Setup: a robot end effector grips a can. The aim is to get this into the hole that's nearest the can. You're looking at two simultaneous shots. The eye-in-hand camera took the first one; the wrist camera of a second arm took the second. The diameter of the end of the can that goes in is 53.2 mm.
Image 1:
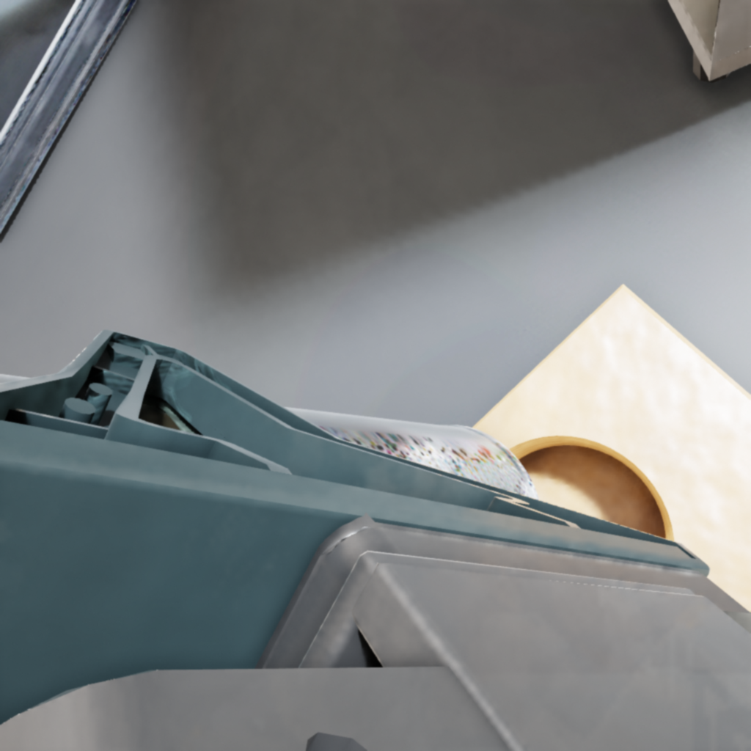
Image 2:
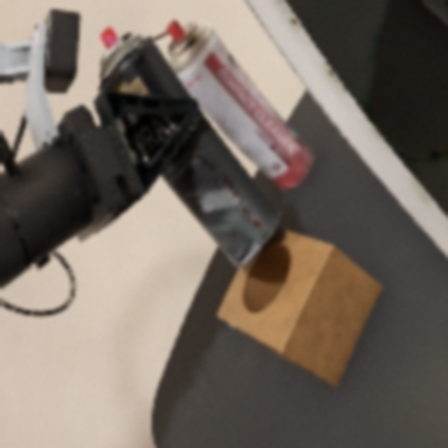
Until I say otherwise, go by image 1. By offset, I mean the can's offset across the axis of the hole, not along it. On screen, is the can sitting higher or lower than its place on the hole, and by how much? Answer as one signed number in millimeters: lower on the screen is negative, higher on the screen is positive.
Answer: +4 mm
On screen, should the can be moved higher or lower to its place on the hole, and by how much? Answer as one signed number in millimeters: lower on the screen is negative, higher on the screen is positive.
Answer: -4 mm
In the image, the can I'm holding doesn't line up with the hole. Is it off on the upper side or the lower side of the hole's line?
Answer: upper
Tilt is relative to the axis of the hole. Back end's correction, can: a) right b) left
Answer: a
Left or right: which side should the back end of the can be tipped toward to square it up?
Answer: Right
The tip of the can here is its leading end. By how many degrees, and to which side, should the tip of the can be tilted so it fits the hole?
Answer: 18° to the left
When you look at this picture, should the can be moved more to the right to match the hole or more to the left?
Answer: right
